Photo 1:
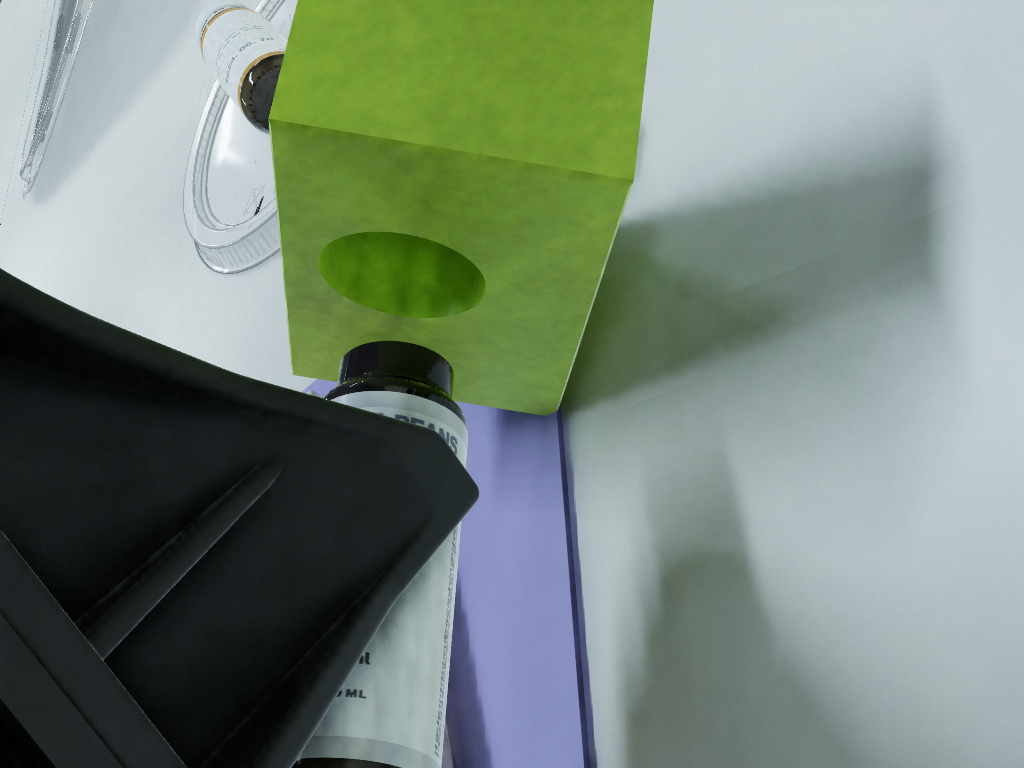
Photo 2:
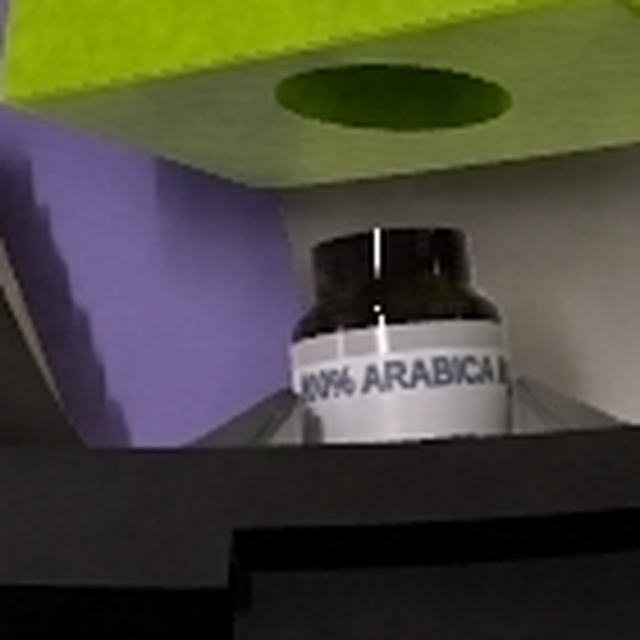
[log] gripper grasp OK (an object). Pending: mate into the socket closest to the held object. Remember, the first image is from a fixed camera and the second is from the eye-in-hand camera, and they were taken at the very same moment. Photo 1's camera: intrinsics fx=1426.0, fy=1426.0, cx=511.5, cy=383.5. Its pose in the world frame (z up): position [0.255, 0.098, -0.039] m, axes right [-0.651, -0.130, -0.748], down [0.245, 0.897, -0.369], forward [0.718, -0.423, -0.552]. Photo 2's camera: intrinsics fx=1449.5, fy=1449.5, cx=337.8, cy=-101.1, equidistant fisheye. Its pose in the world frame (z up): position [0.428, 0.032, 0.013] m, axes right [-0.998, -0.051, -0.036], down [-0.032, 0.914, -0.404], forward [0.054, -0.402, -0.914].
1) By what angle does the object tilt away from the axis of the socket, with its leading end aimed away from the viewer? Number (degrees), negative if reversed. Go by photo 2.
1
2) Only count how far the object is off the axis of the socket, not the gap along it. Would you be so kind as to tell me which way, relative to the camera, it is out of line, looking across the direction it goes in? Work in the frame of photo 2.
Away from the camera
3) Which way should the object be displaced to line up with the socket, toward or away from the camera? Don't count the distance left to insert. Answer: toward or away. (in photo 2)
toward
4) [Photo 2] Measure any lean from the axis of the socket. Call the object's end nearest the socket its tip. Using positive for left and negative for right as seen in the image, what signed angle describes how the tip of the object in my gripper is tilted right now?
8°
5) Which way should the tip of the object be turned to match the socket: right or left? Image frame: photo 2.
Right
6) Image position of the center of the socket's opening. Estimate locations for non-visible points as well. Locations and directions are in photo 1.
[402, 277]
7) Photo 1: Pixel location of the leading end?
[397, 372]
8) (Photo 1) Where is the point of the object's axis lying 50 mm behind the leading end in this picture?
[362, 671]
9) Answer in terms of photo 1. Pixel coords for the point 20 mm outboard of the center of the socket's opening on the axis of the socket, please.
[381, 386]
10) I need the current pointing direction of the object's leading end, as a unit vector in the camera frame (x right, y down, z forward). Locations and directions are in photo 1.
[0.05, -0.85, 0.53]
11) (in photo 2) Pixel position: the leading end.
[389, 245]
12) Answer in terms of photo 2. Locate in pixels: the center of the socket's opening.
[392, 100]
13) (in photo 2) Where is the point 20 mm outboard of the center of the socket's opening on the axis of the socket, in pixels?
[385, 271]
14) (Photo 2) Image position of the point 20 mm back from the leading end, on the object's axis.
[405, 419]
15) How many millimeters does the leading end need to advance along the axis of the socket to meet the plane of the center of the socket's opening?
17 mm
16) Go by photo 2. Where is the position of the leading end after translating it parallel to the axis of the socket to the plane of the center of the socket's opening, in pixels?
[395, 105]
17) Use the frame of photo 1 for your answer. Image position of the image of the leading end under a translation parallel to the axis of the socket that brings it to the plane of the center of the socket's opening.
[413, 281]
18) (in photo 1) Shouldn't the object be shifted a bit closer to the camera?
Yes
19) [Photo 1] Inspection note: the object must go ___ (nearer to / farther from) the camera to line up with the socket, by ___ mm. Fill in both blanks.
Nearer to, 1 mm
